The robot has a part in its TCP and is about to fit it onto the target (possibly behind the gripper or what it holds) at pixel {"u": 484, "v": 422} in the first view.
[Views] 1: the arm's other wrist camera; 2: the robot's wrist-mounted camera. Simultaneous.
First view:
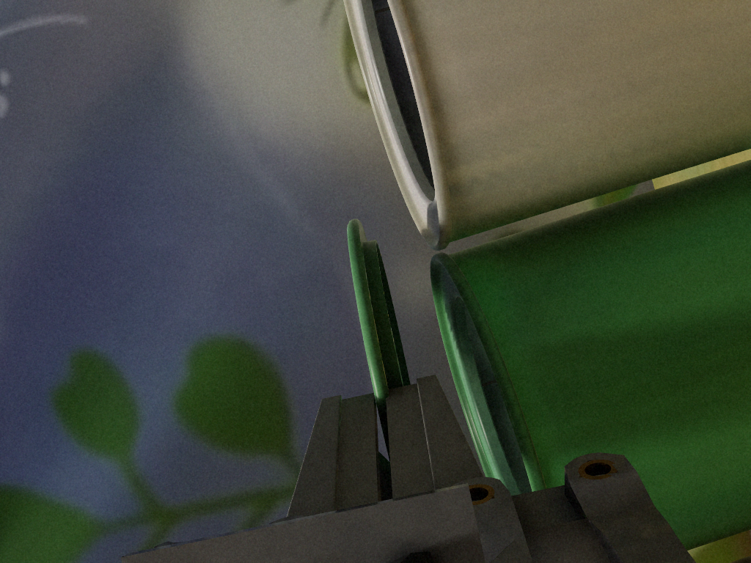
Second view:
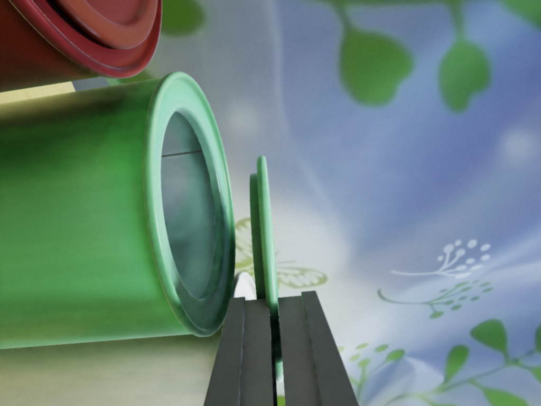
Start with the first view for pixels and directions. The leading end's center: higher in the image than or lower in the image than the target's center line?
higher
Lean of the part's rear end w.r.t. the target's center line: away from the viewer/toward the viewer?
away
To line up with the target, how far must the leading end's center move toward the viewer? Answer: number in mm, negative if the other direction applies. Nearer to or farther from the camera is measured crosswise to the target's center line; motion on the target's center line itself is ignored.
-18.5
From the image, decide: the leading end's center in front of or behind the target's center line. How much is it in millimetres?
18.5 mm in front
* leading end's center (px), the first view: x=404, y=371
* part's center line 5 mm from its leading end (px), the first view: x=386, y=375
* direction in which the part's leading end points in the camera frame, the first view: [0.98, -0.21, -0.04]
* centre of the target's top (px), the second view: x=205, y=203
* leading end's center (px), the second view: x=259, y=265
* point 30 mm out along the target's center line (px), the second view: x=278, y=194
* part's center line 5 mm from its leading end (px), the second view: x=271, y=264
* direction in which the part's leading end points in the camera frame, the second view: [-1.00, 0.09, 0.01]
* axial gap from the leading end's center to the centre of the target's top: 18.8 mm
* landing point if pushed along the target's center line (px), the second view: x=214, y=269
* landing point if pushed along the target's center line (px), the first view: x=469, y=351
